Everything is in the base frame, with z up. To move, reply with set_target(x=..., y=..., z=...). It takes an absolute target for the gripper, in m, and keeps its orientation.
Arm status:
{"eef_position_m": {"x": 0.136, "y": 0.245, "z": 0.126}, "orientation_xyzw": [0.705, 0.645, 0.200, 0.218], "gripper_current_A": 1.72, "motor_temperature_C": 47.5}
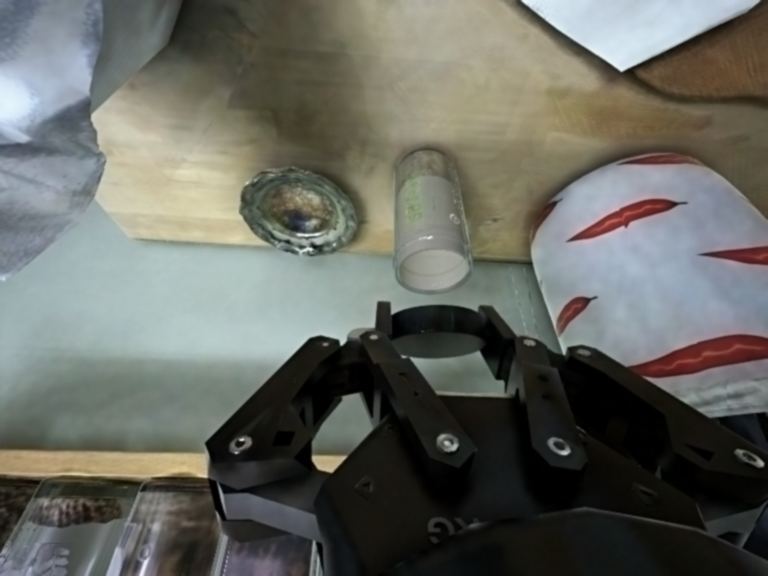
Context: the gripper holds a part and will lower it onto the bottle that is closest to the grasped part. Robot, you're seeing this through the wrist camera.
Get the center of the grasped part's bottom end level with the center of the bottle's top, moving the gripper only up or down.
set_target(x=0.136, y=0.245, z=0.092)

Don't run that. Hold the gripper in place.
set_target(x=0.136, y=0.245, z=0.126)

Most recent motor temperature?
47.5 C
